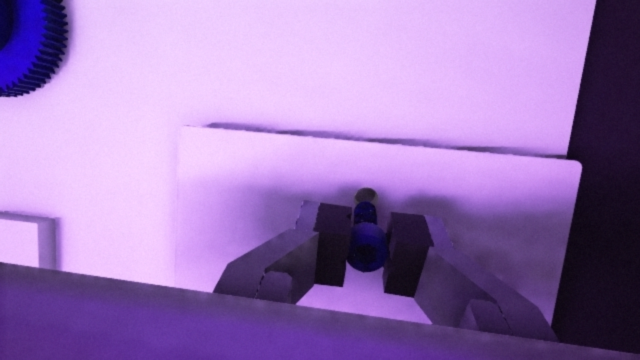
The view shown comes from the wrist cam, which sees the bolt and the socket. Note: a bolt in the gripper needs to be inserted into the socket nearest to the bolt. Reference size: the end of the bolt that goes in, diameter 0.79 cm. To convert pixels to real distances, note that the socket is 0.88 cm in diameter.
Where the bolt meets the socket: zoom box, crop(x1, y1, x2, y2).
crop(320, 160, 420, 260)
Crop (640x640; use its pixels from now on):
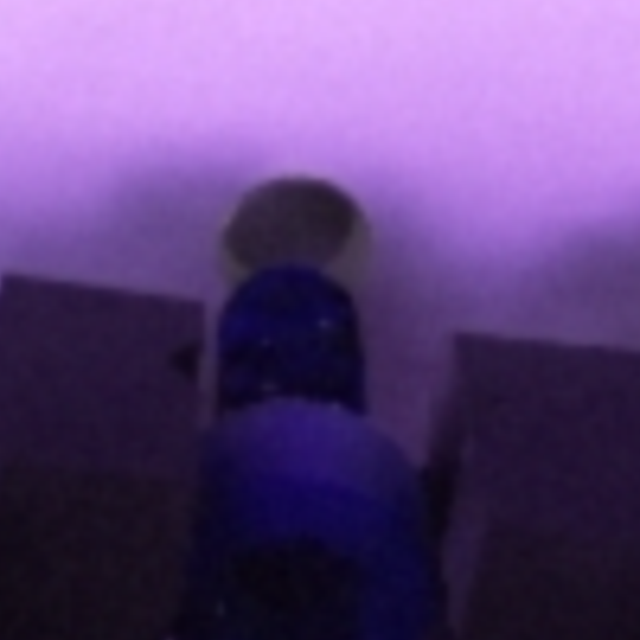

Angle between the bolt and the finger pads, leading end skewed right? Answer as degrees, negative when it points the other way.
1

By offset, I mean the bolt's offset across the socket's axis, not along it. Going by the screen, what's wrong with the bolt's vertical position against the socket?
It's low

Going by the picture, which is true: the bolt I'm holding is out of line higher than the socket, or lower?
lower

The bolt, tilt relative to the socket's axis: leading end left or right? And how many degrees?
right, 2°

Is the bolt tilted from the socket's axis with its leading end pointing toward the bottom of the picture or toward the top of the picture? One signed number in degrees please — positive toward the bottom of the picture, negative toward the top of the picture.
-14

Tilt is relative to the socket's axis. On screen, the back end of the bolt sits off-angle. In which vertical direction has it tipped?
Down

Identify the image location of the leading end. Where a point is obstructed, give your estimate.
(289, 325)

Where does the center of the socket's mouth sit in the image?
(296, 250)

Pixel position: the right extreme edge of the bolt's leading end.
(360, 328)

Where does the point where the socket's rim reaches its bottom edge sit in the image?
(295, 324)

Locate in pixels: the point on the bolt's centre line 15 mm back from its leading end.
(292, 457)

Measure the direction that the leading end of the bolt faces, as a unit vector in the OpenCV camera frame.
[0.12, -0.35, 0.93]

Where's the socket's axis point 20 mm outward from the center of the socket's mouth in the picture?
(319, 324)

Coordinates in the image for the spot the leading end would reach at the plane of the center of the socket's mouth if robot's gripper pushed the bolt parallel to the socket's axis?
(284, 304)

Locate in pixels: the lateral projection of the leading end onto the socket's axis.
(302, 269)
